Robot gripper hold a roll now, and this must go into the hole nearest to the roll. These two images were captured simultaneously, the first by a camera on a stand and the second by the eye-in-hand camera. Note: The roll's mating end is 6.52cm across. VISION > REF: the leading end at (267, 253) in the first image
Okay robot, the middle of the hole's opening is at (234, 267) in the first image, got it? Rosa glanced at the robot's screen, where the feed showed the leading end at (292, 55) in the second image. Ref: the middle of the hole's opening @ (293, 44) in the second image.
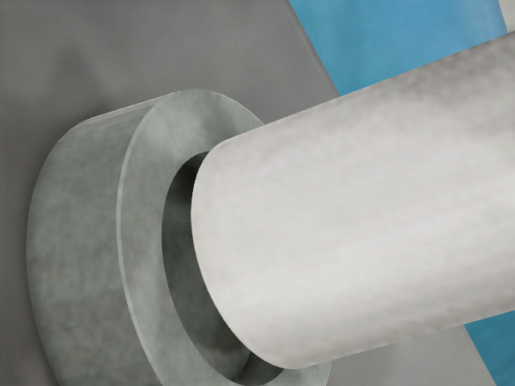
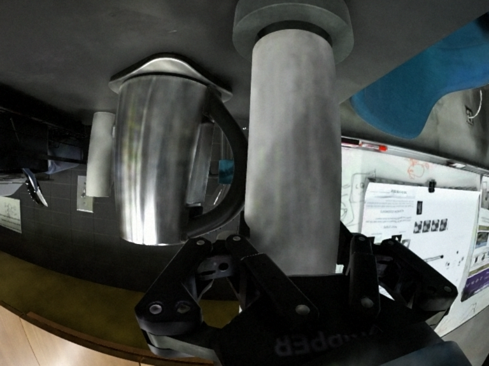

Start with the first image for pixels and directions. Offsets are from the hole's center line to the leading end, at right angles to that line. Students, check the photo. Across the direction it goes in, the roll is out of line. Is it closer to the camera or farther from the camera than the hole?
Closer

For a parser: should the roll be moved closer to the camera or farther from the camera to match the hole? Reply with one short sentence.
It should be moved farther from the camera.

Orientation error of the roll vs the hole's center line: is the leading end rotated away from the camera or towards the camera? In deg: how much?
away, 2 degrees

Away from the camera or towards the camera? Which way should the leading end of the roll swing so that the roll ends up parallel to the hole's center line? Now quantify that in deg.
towards, 2 degrees

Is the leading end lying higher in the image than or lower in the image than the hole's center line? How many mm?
higher, 1.9 mm

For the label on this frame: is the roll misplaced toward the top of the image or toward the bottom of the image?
Top
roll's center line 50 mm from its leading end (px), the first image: (419, 201)
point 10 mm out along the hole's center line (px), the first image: (264, 260)
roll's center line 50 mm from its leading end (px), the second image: (294, 109)
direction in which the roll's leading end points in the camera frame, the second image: [0.05, -1.00, 0.08]
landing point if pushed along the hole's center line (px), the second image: (292, 42)
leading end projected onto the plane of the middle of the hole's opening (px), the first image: (227, 262)

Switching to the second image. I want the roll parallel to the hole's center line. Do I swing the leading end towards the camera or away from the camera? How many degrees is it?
towards, 4 degrees
